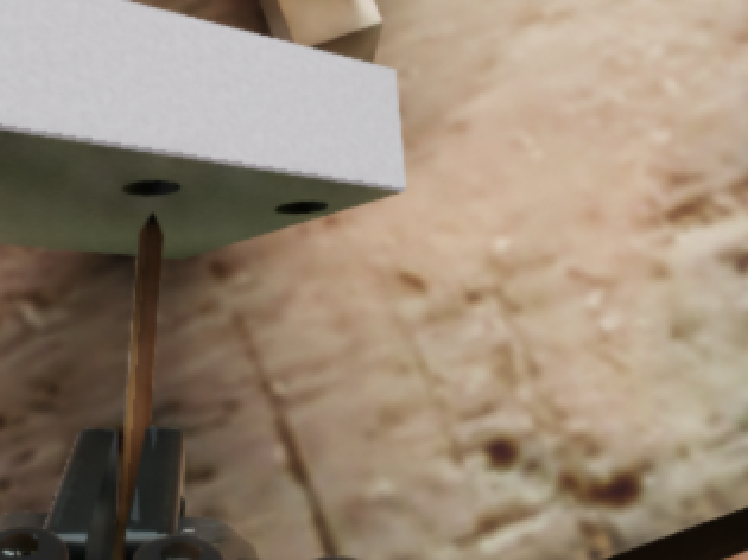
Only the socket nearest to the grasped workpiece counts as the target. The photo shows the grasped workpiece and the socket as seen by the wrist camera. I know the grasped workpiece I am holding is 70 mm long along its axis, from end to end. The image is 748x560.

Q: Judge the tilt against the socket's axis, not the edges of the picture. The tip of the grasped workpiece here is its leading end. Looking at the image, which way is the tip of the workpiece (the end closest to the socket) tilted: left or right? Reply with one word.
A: right

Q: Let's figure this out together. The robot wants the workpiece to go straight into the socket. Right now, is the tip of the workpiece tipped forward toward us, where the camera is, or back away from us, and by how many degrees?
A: Forward toward us, 7.3 degrees.

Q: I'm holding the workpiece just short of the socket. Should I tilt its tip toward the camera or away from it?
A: Away from the camera.

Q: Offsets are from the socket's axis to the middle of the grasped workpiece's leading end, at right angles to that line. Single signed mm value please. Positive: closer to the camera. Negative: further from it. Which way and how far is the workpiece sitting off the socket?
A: -5.8

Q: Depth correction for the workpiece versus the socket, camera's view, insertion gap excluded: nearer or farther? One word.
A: nearer
